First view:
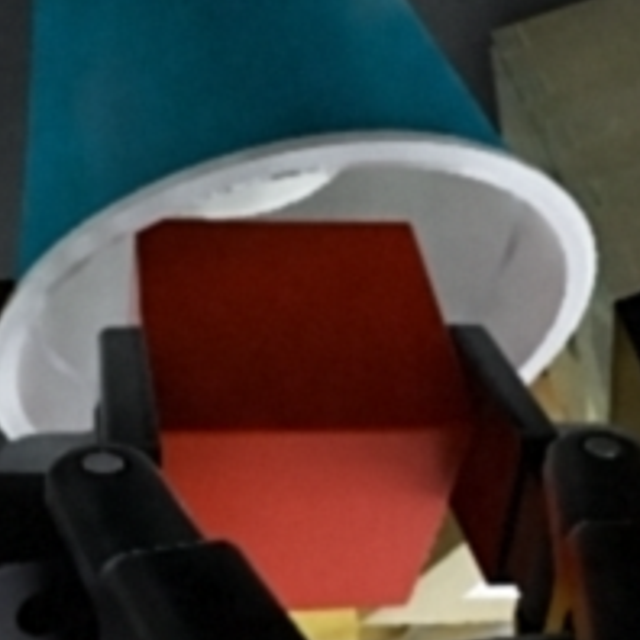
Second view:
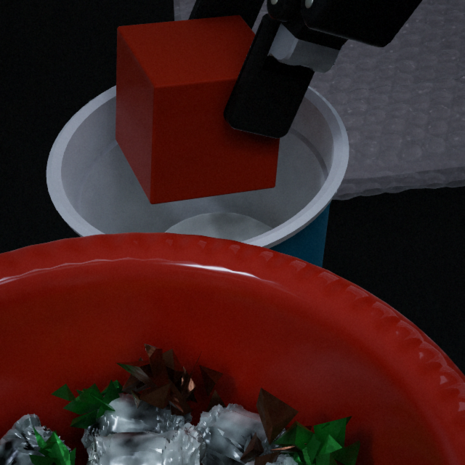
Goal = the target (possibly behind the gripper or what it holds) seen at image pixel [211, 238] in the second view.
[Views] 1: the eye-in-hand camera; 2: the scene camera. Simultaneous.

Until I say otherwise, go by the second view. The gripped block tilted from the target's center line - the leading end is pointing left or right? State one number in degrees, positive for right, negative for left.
-10

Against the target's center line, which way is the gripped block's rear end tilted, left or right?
Right

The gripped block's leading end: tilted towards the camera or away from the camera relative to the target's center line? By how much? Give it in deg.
9 degrees towards

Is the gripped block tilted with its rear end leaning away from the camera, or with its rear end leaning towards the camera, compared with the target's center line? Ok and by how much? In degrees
9 degrees away

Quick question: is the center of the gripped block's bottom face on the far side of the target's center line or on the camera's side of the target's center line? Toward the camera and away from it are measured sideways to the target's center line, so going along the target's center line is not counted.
Far side

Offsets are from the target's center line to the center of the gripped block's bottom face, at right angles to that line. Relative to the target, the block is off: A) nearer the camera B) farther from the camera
B
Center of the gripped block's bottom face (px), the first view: (258,320)
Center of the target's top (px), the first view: (255,173)
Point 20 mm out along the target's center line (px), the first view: (278,259)
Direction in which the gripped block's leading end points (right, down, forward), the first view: [-0.03, -0.55, 0.84]
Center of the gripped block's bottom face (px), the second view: (193,163)
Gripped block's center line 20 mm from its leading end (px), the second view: (196,112)
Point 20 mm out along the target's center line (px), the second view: (206,196)
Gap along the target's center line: 0.031 m
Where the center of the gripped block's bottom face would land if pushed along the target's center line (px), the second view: (203,229)
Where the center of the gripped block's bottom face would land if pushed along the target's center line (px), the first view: (224,180)
